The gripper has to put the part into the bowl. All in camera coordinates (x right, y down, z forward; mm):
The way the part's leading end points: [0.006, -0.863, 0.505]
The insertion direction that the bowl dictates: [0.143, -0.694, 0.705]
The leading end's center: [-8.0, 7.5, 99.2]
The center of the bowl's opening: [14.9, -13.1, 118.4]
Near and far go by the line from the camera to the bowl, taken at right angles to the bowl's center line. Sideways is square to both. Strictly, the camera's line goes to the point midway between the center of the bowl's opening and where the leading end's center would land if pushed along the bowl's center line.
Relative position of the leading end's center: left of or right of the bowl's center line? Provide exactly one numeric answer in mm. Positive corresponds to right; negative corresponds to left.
-18.4
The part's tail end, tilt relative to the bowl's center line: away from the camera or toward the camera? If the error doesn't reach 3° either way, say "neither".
Away
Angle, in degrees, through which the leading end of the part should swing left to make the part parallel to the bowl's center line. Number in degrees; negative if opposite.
-9
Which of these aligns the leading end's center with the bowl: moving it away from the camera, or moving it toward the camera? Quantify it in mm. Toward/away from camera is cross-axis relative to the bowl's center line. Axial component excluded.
Toward, 3.2 mm
